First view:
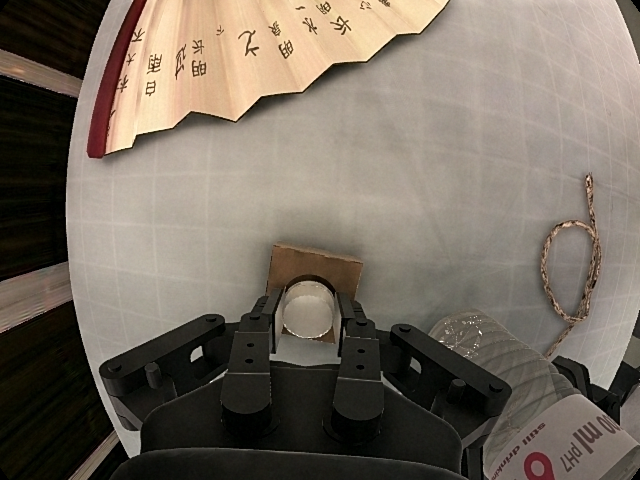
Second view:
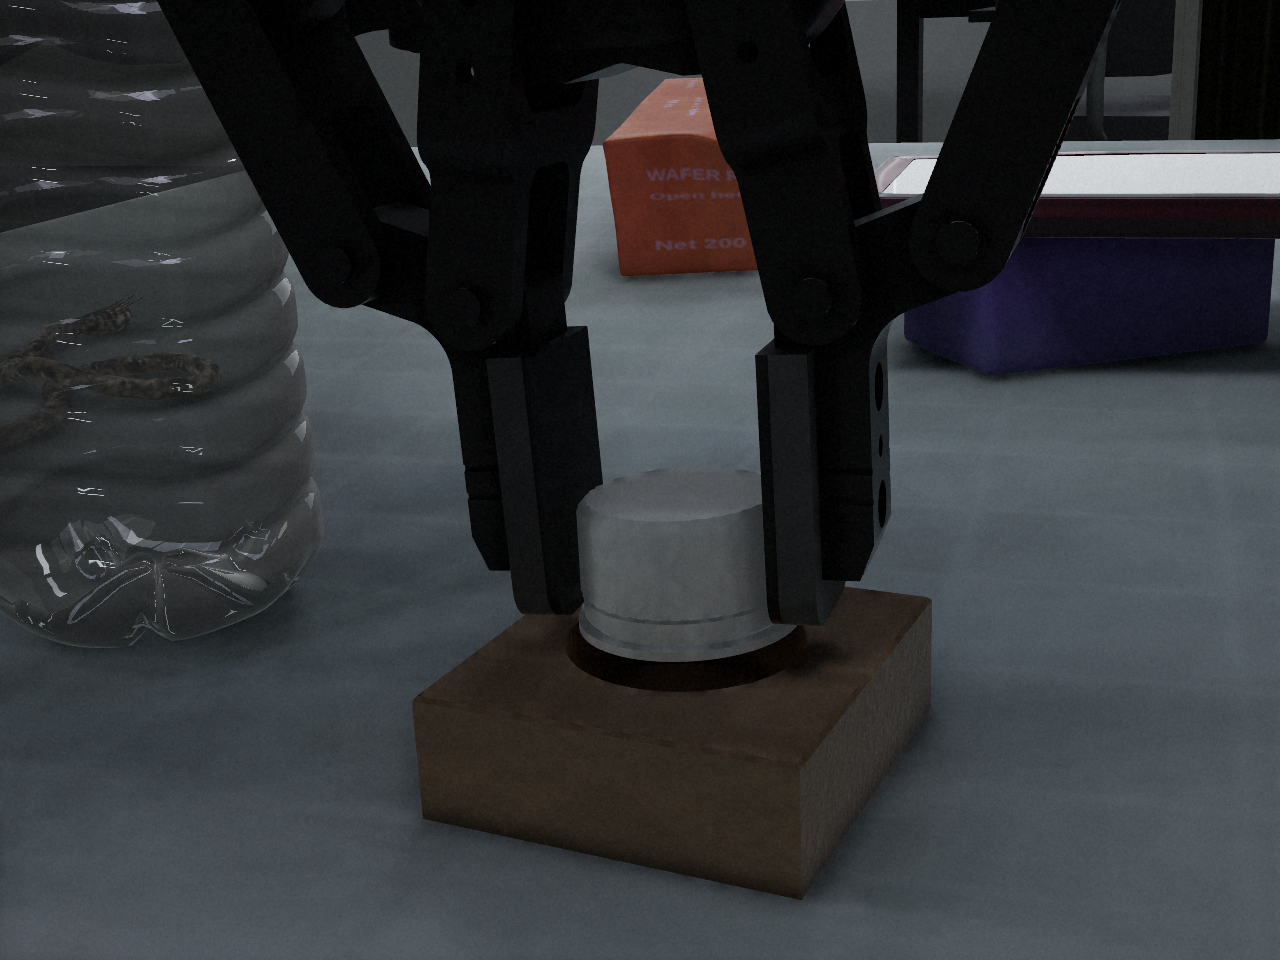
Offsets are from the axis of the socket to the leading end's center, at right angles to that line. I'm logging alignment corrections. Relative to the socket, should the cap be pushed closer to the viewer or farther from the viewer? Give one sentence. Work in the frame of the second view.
It should be pushed closer to the viewer.
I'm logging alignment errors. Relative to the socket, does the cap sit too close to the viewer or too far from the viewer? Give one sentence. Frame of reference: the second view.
It sits too far from the viewer.
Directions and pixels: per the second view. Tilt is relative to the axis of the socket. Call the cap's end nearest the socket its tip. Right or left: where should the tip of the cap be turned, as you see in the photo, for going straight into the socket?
left
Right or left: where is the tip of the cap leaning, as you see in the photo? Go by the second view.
right
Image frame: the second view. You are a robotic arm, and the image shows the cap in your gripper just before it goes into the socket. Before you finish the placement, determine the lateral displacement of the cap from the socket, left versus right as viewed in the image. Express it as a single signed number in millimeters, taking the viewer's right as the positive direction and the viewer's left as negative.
+0.6 mm
